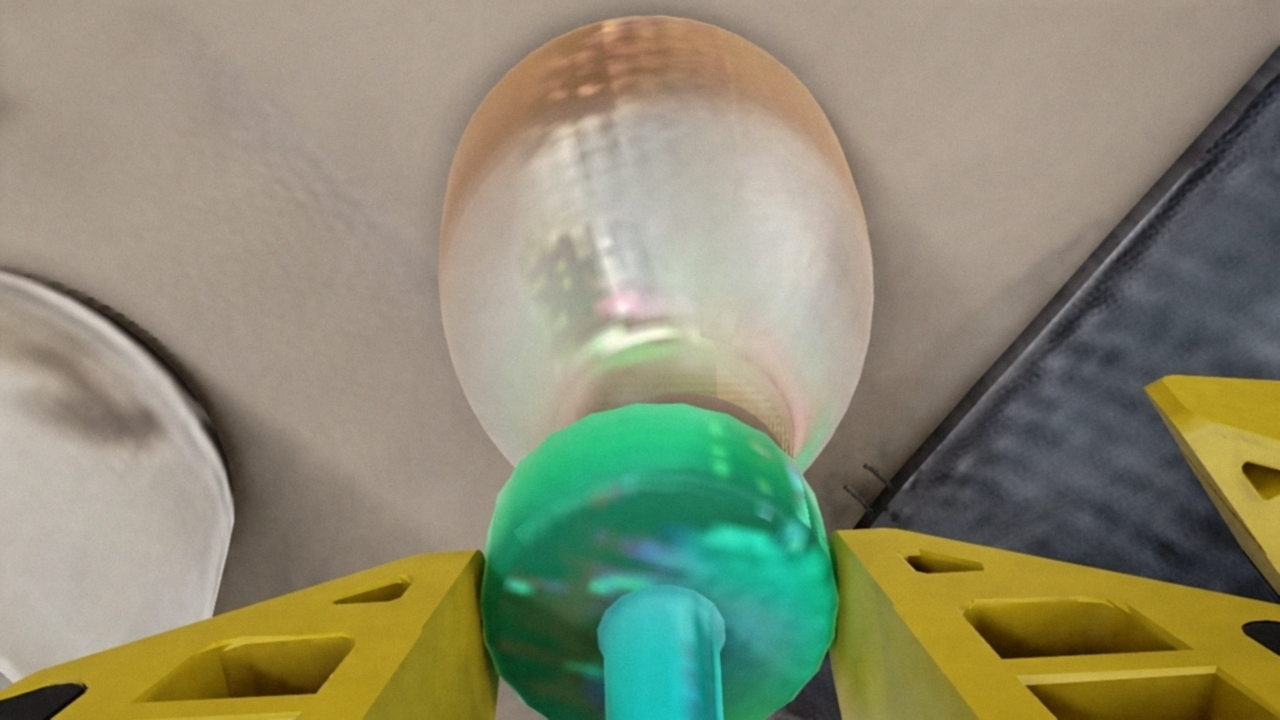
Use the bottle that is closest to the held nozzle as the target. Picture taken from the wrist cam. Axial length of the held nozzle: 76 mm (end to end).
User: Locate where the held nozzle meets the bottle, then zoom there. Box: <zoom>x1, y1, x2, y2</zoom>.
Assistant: <zoom>390, 60, 1050, 720</zoom>
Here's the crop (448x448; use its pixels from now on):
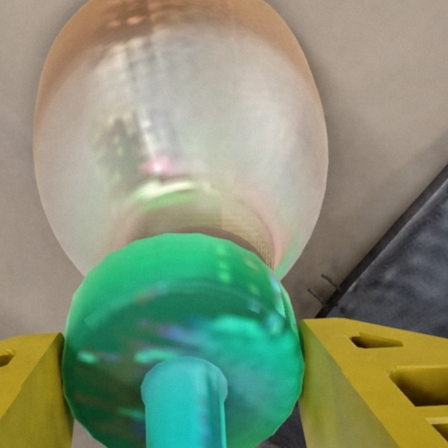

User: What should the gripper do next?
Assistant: Move the held nozzle 2.9 mm to the right and 2.8 mm away from the viewer. Then slide it straight on.
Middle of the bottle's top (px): (195, 291)
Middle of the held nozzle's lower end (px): (180, 327)
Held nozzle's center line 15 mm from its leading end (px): (184, 401)
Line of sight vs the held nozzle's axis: 37°
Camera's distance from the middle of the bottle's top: 11.9 cm
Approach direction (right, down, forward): [-0.03, -0.47, 0.88]
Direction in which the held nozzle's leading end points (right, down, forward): [-0.03, -0.46, 0.89]
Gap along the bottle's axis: 12.4 mm
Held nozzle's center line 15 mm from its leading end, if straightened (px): (185, 402)
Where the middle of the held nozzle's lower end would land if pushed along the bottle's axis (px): (176, 279)
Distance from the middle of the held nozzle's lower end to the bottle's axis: 4.0 mm
